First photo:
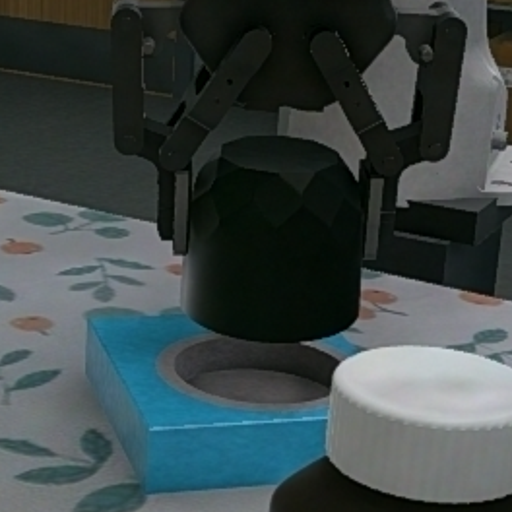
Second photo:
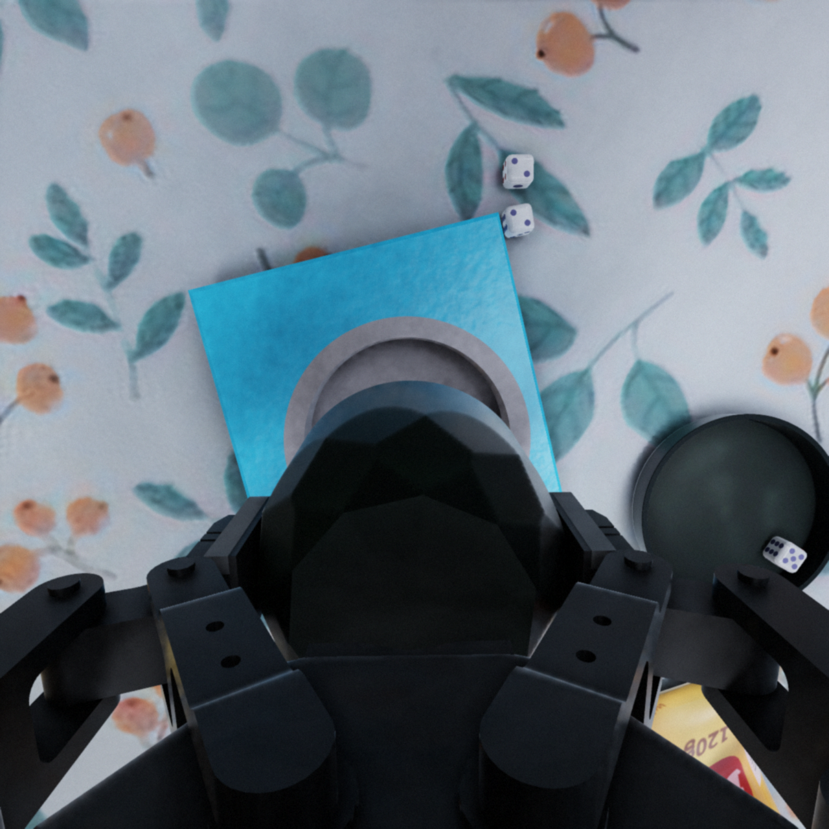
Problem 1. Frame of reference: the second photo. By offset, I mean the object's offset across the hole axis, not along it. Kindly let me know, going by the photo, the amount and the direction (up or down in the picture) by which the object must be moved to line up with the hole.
Up, 13.9 mm
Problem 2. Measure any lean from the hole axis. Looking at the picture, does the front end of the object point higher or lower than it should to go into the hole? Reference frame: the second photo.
higher
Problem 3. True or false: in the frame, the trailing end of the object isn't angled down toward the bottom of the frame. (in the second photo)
False
